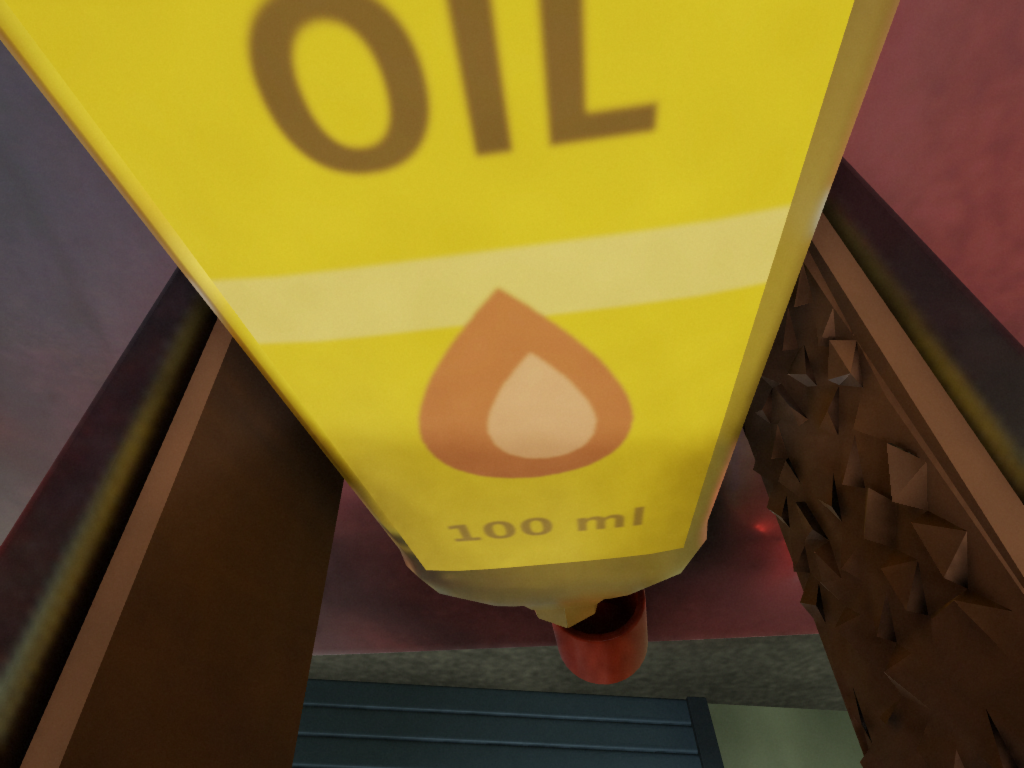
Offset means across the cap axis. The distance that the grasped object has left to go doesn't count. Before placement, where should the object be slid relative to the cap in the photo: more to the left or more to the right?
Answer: It should be slid more to the right.
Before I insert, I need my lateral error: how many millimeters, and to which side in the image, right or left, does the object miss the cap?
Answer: 6 mm, left
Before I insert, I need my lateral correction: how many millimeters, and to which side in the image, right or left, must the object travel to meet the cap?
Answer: 6 mm, right
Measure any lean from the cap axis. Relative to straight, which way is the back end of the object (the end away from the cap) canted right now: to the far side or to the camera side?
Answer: Camera side
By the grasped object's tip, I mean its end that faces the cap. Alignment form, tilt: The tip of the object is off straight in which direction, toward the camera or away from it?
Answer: The tip is off straight by 16° away from the camera.
